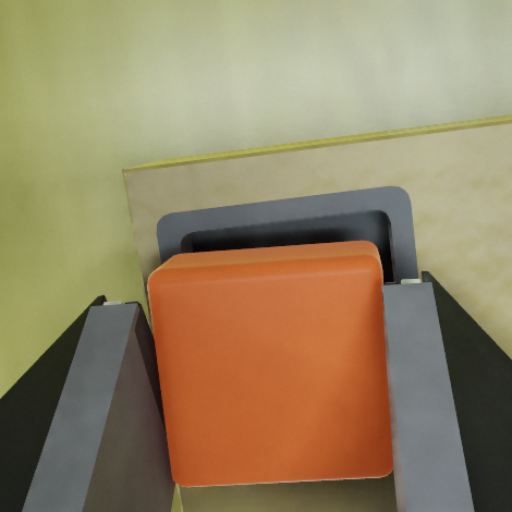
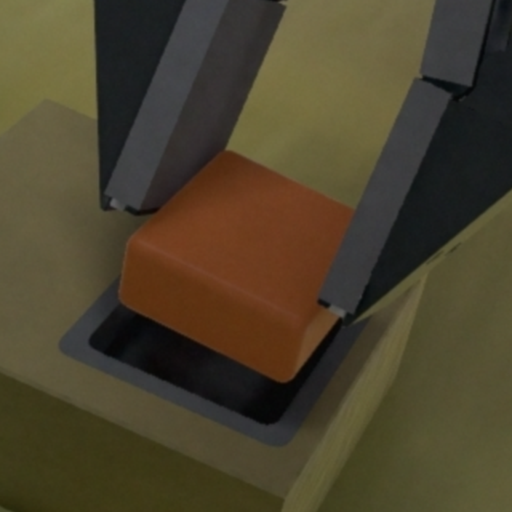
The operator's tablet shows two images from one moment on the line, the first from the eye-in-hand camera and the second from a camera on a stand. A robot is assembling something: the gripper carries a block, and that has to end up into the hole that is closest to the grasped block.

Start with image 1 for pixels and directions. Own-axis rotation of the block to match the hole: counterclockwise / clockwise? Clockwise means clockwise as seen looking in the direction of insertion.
counterclockwise

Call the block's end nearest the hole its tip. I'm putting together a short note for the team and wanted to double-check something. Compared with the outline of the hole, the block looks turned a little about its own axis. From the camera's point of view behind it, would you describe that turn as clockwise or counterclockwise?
Clockwise

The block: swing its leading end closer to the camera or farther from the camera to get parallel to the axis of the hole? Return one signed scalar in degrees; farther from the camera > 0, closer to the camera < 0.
+0.4

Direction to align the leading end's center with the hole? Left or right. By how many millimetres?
right, 2 mm

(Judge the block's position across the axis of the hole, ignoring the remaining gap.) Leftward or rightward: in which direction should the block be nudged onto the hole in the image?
Rightward

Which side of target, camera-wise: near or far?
Far.

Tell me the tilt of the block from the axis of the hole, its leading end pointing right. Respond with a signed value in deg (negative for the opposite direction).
+1.1

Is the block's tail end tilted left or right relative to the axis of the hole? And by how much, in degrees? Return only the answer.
left, 1.1°
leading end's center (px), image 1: (281,345)
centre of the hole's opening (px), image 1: (296,323)
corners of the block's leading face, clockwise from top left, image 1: (170,253), (376,237), (389,434), (193,444)
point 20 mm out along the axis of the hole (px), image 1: (288,365)
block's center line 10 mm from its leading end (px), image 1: (274,367)
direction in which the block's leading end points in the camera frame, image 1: [0.05, -0.18, 0.98]
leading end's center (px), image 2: (246,293)
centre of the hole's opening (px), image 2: (226,324)
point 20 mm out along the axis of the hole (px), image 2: (244,235)
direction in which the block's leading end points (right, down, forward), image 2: [-0.29, 0.75, 0.59]
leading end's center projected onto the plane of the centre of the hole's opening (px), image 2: (239,325)
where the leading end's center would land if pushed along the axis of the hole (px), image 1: (285,330)
